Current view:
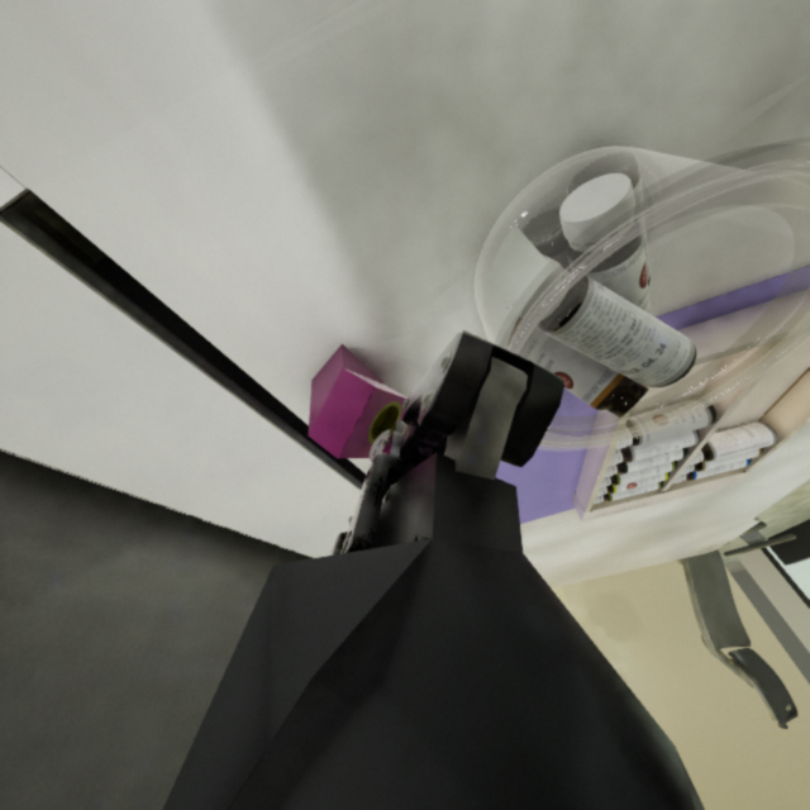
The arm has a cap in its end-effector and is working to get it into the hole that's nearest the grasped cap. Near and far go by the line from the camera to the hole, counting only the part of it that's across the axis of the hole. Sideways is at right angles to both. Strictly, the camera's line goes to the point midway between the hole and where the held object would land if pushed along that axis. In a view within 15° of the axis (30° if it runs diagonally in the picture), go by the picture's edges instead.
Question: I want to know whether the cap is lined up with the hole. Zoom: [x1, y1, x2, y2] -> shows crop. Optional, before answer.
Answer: [300, 360, 430, 490]
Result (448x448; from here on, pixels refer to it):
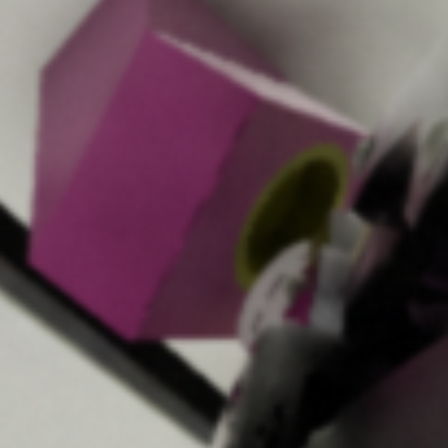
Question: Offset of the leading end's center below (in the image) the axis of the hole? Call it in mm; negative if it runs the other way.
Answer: 11.7
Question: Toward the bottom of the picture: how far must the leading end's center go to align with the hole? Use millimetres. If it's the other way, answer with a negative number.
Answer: -11.7
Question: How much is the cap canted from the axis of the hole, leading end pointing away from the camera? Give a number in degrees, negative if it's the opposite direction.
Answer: 1.4
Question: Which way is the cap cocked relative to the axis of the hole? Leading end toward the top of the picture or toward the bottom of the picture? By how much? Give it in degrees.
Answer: 0.8 degrees down
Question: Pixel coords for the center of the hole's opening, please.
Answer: (294, 219)
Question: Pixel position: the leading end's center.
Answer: (281, 297)
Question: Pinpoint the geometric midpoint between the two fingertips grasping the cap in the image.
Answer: (343, 327)
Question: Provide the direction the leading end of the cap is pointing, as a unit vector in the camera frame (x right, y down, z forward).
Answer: [-0.77, -0.44, 0.46]
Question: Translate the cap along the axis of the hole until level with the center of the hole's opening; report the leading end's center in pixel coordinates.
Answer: (250, 275)
